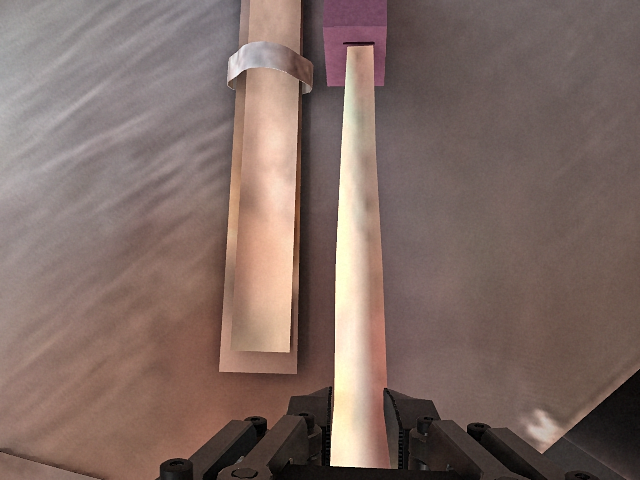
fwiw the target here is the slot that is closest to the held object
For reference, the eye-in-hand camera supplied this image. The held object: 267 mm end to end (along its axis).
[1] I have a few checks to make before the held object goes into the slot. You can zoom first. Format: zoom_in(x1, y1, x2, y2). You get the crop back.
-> zoom_in(290, 30, 410, 150)
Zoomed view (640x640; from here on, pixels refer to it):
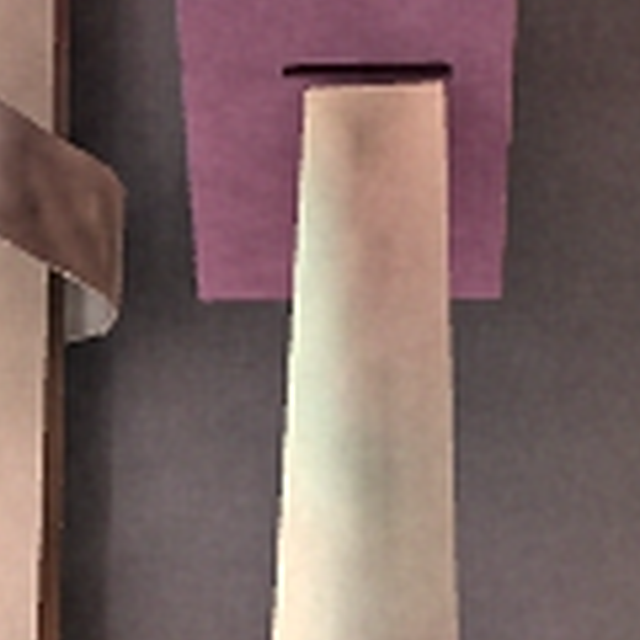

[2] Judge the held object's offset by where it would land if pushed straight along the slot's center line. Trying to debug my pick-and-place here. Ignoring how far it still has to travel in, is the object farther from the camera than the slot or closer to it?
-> Farther

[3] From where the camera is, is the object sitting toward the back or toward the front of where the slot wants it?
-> back

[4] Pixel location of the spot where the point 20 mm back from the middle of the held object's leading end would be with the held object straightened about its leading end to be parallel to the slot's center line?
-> (372, 267)

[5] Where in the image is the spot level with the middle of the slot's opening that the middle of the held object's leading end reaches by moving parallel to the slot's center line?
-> (375, 81)

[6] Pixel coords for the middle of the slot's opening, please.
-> (367, 69)

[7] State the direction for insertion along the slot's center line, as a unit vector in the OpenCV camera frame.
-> [0.04, -0.90, 0.44]

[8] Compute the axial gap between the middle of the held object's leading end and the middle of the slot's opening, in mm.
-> 0.5

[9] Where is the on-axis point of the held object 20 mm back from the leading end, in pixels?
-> (373, 281)

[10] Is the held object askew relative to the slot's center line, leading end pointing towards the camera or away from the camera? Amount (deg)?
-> 5° towards

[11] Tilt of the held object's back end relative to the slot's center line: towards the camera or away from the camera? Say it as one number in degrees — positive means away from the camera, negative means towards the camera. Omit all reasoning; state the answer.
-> 5

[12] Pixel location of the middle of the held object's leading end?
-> (375, 86)

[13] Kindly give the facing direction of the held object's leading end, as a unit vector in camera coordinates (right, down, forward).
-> [0.03, -0.93, 0.35]

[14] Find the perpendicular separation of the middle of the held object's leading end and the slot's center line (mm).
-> 1.7
